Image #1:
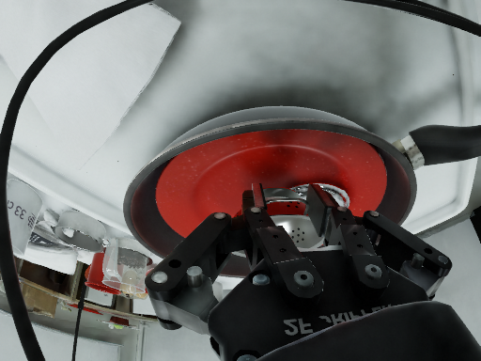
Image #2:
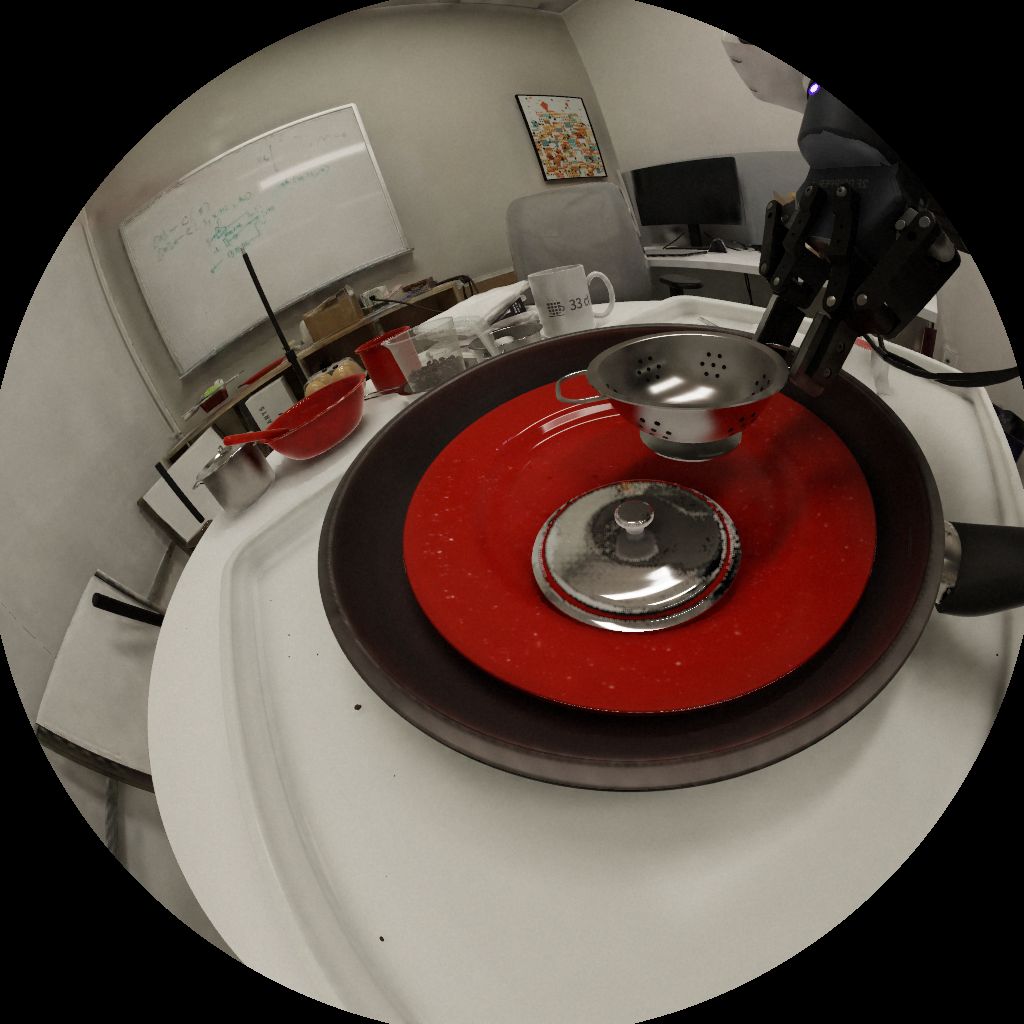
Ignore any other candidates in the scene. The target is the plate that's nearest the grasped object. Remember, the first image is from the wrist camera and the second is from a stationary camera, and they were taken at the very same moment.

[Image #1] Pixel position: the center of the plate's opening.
(274, 214)
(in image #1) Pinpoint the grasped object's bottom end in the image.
(272, 203)
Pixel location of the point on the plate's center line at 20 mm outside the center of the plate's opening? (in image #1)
(275, 230)
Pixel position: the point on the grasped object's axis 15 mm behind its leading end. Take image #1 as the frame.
(273, 216)
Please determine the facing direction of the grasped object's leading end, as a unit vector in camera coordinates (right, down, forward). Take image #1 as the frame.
[0.00, -0.80, 0.59]
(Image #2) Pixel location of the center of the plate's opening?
(636, 456)
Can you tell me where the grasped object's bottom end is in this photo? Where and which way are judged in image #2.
(690, 430)
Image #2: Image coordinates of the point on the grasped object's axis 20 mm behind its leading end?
(689, 397)
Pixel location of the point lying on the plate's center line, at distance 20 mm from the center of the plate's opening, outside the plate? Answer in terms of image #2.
(633, 423)
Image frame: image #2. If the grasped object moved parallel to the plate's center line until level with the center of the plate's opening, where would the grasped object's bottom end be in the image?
(690, 441)
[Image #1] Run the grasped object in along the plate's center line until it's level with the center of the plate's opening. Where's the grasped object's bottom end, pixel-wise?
(271, 197)
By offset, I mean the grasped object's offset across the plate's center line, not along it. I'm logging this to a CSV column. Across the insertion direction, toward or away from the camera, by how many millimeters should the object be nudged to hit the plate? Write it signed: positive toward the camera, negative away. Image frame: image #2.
14.2
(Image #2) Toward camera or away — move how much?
14.2 mm toward the camera.
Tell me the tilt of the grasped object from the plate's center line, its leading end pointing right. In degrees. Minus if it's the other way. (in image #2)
2
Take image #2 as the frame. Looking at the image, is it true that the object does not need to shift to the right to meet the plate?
Yes
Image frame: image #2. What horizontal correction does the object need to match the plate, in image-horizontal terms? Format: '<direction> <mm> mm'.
left 29.9 mm
